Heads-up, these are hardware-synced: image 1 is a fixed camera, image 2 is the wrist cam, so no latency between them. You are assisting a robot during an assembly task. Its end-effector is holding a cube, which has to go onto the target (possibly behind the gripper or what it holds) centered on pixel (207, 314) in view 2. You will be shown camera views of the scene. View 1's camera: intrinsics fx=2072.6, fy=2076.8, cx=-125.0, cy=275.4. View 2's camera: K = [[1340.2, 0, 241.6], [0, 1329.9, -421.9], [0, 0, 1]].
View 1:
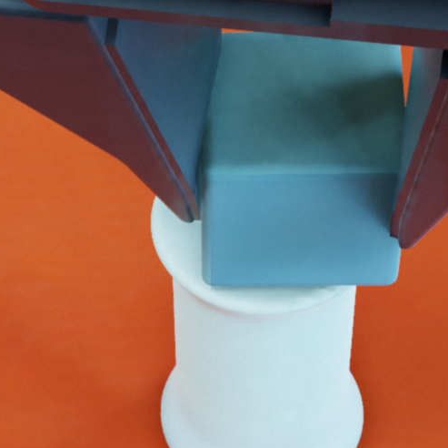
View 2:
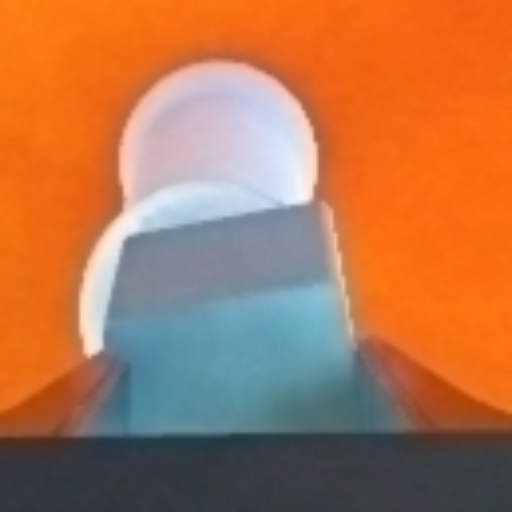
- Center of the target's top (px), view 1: (265, 215)
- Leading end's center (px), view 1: (296, 216)
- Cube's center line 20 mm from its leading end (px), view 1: (301, 113)
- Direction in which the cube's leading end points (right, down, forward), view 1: [0.13, 0.60, 0.79]
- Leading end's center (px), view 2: (242, 317)
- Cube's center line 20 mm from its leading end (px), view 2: (241, 410)
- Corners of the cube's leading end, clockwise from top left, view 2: (120, 232), (327, 194), (365, 404), (155, 443)
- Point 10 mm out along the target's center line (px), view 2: (204, 359)
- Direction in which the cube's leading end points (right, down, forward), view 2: [0.00, 0.09, 1.00]
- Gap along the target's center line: 1 mm
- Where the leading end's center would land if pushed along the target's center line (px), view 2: (242, 315)
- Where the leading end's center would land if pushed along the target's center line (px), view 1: (296, 219)

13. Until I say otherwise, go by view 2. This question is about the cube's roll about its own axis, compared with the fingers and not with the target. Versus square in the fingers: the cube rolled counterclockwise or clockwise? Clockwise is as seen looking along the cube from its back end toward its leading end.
Counterclockwise

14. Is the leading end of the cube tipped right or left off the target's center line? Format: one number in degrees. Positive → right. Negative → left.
0

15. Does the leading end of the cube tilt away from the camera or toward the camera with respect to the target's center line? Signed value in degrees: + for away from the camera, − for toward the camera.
1

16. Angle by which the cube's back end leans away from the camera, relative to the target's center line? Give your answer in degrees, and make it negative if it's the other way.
-1
